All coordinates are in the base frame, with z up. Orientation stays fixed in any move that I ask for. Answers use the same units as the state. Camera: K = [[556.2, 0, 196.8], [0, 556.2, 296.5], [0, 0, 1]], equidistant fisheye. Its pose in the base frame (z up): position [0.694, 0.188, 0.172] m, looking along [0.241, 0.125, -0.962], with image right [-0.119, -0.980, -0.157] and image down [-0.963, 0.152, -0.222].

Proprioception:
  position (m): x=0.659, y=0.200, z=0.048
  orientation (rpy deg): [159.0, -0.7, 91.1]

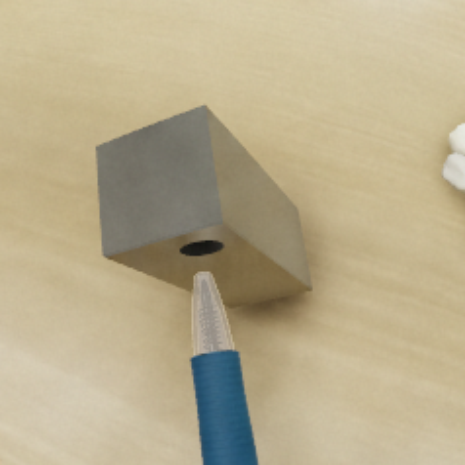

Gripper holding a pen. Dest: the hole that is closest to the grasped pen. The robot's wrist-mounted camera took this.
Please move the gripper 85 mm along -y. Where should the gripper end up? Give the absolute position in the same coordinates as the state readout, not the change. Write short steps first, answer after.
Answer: Now at x=0.659, y=0.200, z=0.048
Move by x=0.000, y=-0.085, z=0.000
x: 0.659 + 0.000 = 0.659
y: 0.200 - 0.085 = 0.115
z: 0.048 + 0.000 = 0.048
So: x=0.659, y=0.115, z=0.048
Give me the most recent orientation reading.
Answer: [159.0, -0.7, 91.1]
